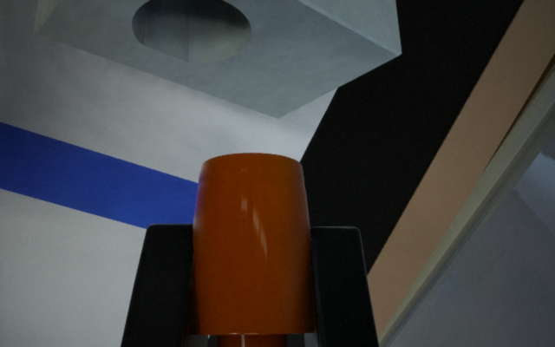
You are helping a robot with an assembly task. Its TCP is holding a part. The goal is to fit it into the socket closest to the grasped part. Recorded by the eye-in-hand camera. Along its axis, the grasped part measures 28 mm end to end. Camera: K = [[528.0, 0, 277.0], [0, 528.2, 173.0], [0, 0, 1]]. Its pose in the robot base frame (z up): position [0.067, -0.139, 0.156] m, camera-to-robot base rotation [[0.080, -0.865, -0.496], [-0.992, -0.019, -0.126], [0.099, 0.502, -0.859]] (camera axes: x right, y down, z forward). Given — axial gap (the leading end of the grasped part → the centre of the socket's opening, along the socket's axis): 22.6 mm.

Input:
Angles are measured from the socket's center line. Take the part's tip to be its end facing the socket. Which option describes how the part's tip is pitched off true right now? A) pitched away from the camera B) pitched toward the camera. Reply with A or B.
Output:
B
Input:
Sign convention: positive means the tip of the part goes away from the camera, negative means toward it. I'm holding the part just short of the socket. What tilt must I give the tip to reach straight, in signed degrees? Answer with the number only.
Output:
4
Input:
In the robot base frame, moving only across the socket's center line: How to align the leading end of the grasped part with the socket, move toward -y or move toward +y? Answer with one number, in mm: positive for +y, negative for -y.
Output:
+9
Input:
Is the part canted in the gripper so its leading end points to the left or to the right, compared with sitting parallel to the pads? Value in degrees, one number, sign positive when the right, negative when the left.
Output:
-1
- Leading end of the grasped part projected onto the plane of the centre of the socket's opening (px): (250, 35)
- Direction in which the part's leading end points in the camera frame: [-0.02, -0.96, 0.27]
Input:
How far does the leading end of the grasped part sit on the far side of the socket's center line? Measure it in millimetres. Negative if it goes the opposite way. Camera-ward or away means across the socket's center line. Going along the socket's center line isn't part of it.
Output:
0
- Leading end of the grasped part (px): (251, 167)
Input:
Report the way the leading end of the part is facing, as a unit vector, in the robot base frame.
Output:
[0.70, 0.00, -0.71]
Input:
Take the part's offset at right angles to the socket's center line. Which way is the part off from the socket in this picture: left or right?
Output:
right
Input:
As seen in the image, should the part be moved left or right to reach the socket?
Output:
Left
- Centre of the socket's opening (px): (192, 31)
